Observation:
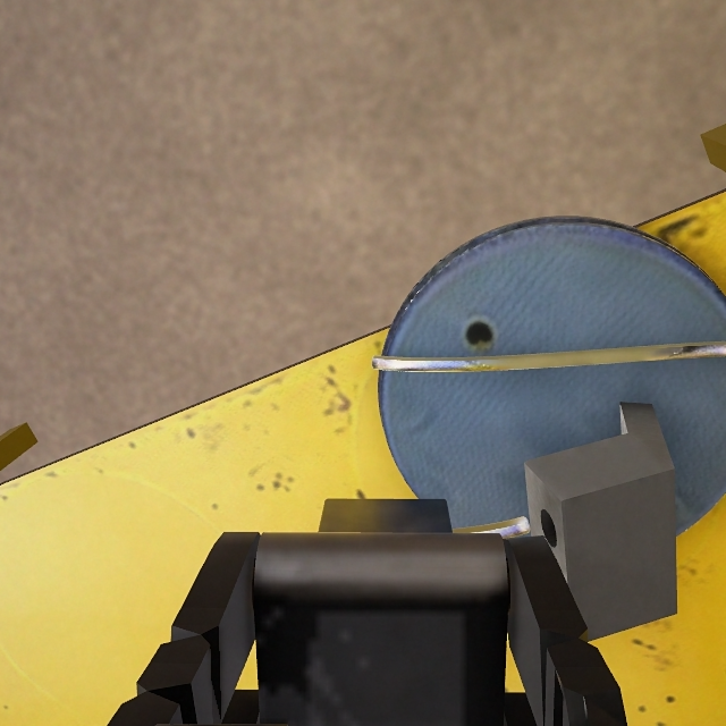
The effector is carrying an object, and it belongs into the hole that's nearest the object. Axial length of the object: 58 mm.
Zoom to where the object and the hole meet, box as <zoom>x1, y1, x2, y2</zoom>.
<zoom>450, 450, 570, 570</zoom>
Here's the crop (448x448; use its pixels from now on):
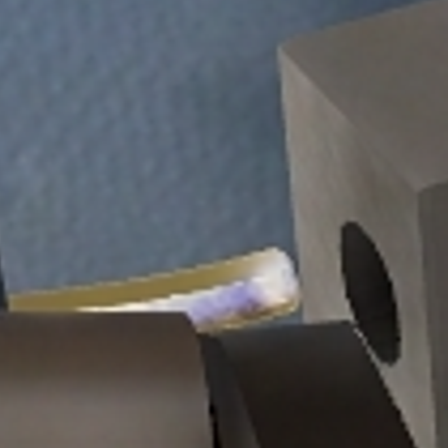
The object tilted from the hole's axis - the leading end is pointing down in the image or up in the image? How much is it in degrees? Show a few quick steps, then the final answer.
Leading end at (295, 279)
10 mm back along its center line: (113, 302)
If it were straight, that would be at (120, 329)
The difference has a component of 27.5 px up in the image
At about 19.5 px/mm, that's 27.5 / 19.5 = 1.4 mm
Its rear end leans asin(1.4 / 10) = 8° that way, so its leading end points down in the image
=> 8° down
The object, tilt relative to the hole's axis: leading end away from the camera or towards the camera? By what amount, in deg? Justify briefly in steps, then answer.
If it were straight, the object would be seen about 72° from end-on
It's seen about 73° from end-on
Its rear end leans 73 - 72 = 1° away from the camera, so its leading end points towards the camera
=> 1° towards
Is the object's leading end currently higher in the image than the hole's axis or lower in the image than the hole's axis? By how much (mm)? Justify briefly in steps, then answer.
Leading end at (295, 279), hole at (369, 293)
Gap along the axis ≈ 4.4 mm
Pushed straight in, it lands at (371, 257)
Its miss has a component of 33.7 px up in the image
Scale that way ≈ 19.19 px/mm
Offset = 33.7 / 19.19 = 1.8 mm
=> 1.8 mm higher
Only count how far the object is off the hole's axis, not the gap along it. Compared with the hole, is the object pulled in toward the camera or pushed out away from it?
Pulled in
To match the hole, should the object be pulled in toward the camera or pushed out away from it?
Pushed out
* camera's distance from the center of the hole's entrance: 17.6 cm
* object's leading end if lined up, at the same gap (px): (293, 314)
